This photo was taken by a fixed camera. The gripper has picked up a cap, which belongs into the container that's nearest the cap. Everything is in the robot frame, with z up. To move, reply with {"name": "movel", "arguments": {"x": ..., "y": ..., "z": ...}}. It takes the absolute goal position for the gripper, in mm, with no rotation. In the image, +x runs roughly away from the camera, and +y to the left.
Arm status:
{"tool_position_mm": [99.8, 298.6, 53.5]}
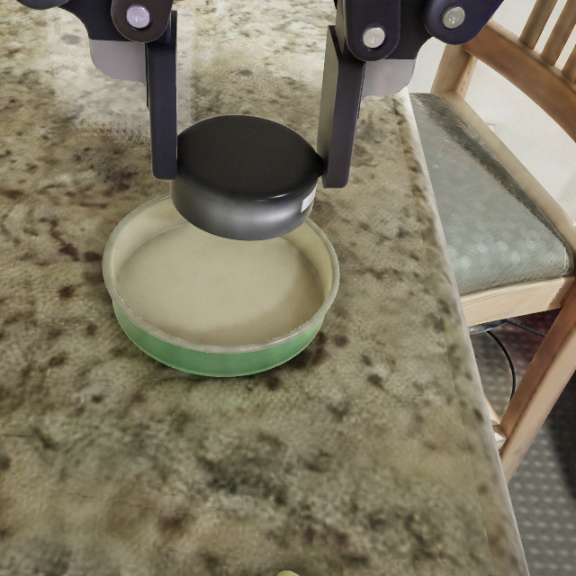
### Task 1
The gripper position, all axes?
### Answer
[99.8, 298.6, 53.5]
